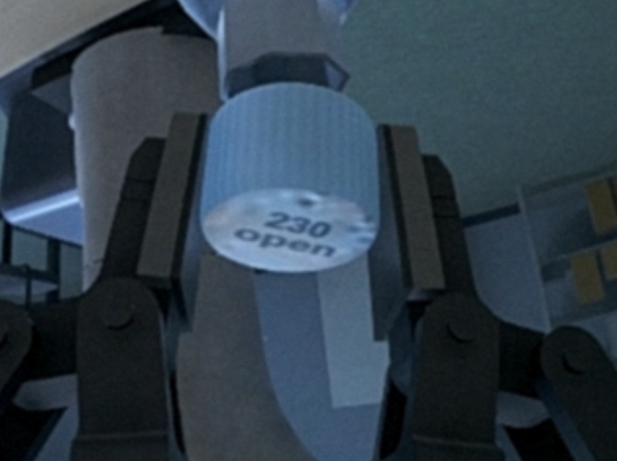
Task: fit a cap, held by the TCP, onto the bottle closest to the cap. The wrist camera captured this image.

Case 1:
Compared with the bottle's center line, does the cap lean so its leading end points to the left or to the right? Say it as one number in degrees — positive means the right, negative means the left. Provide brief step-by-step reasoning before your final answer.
Leading end at (292, 139)
20 mm back along its center line: (289, 224)
If it were straight, that would be at (303, 234)
The difference has a component of 12.3 px to the left
At about 5.39 px/mm, that's 12.3 / 5.39 = 2.3 mm
Its rear end leans asin(2.3 / 20) = 7° that way, so its leading end points to the right
So: 7
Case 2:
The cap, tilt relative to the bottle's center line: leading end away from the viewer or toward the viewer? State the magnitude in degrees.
14 degrees away
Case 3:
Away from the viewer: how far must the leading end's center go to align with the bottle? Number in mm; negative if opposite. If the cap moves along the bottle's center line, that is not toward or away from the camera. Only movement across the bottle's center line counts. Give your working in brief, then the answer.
Leading end at (292, 139), bottle at (284, 87)
Gap along the axis ≈ 12.7 mm
Pushed straight on, it lands at (286, 85)
Its miss has a component of 1.5 px toward the viewer
Scale that way ≈ 2.37 px/mm
Offset = 1.5 / 2.37 = 0.6 mm
So: 0.6
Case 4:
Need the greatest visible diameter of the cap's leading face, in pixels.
167
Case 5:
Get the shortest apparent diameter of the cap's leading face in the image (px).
105
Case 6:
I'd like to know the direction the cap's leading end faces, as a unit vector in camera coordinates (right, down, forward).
[0.02, -0.78, 0.63]
